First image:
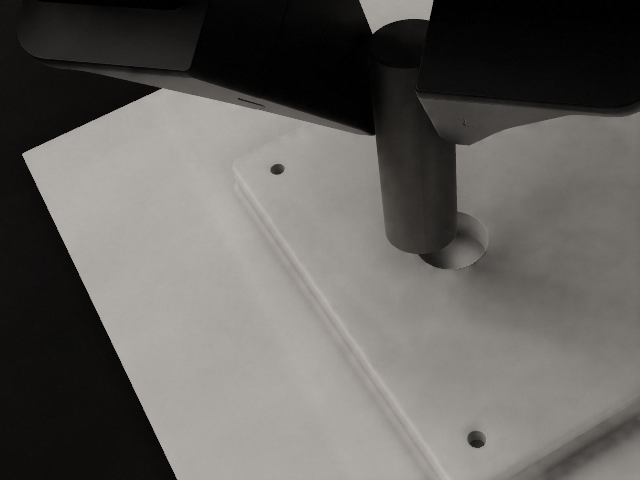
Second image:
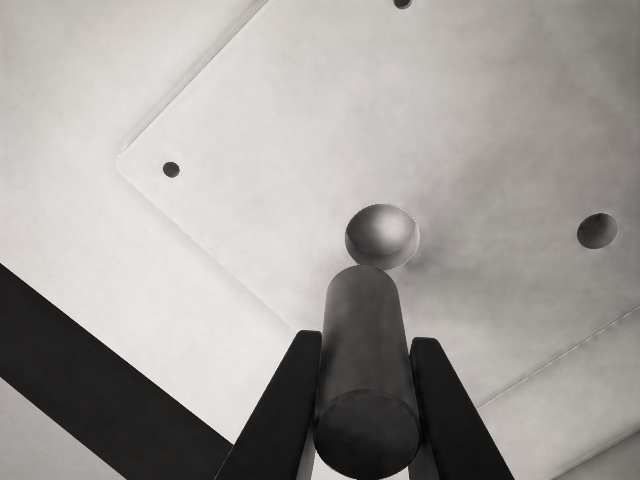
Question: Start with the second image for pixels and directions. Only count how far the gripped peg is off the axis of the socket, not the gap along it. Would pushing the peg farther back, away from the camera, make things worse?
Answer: Yes

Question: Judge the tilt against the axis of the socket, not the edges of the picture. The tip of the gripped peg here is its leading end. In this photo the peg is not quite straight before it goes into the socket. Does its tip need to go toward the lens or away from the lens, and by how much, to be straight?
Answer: Toward the lens, 7°

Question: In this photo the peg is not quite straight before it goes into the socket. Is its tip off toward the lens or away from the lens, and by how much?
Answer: Away from the lens, 7°

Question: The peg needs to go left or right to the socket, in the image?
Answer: Right
